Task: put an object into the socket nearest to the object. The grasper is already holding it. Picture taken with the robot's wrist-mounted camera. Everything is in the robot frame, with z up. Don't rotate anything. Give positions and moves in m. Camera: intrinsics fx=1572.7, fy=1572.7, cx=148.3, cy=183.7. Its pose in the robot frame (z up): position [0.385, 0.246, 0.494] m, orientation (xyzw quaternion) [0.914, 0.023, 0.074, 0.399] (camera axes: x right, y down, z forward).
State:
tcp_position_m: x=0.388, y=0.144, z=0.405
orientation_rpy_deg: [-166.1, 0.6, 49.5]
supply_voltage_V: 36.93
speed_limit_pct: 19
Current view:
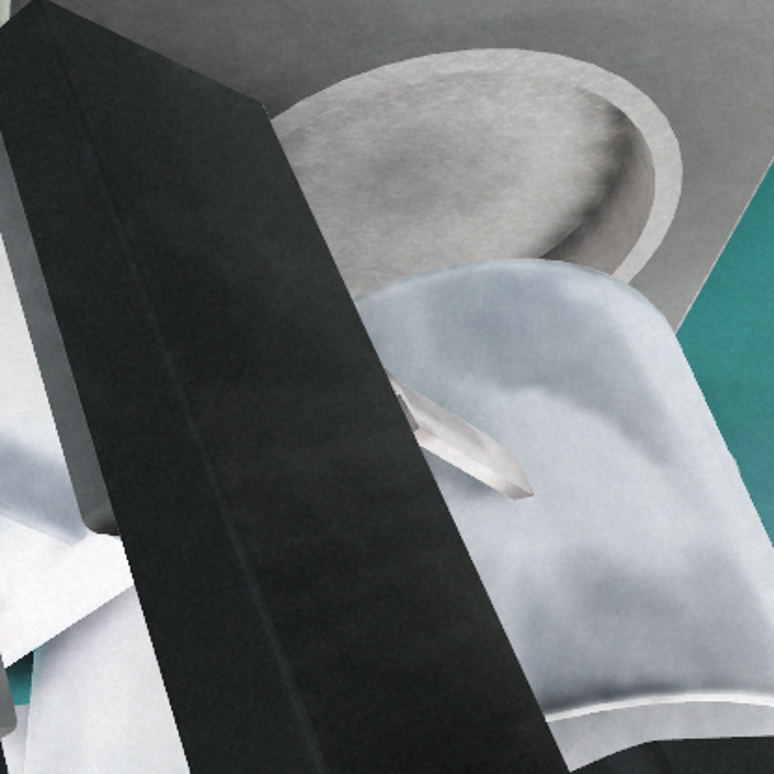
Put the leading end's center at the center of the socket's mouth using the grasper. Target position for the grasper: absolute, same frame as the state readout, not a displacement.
x=0.390, y=0.149, z=0.383

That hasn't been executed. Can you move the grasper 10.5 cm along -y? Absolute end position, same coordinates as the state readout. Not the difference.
x=0.388, y=0.039, z=0.405
